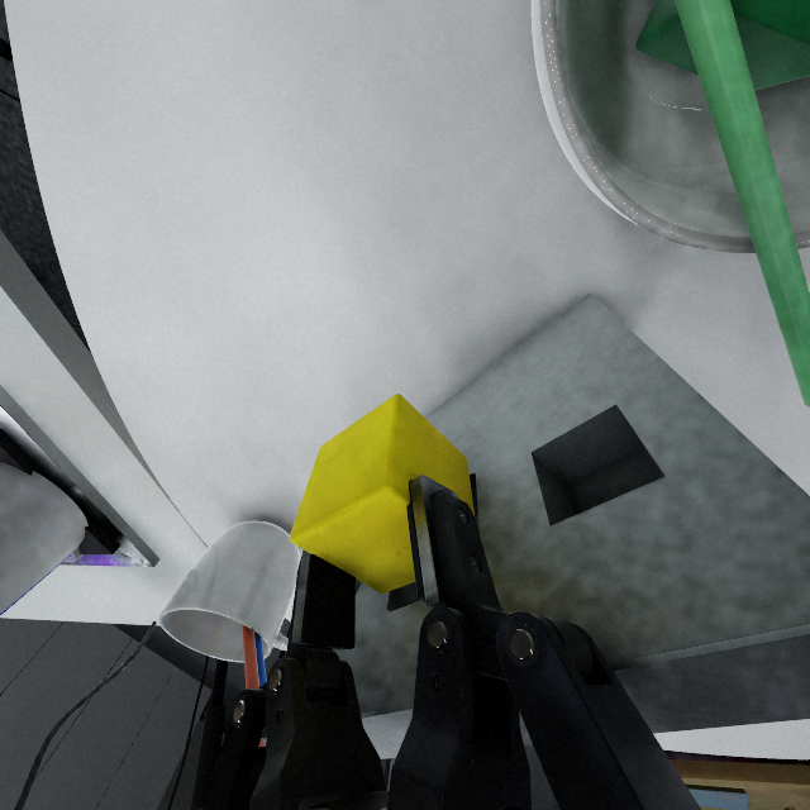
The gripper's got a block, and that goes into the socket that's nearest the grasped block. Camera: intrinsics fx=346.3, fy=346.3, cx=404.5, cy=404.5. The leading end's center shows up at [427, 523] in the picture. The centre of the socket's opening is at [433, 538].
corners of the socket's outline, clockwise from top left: [402, 514], [475, 471], [482, 576], [386, 614]
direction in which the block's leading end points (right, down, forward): [0.66, 0.62, 0.43]
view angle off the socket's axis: 55.3°
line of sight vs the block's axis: 49.7°
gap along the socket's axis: 7 mm
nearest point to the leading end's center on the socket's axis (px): [422, 530]
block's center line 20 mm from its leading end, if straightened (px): [394, 498]
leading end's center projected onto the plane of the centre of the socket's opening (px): [438, 530]
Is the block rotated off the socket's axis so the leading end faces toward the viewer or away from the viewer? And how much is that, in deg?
away, 7.6°
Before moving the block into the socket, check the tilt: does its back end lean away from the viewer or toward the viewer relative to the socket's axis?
toward
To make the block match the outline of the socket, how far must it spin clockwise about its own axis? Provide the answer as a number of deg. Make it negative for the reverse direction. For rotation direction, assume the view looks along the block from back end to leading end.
1.3
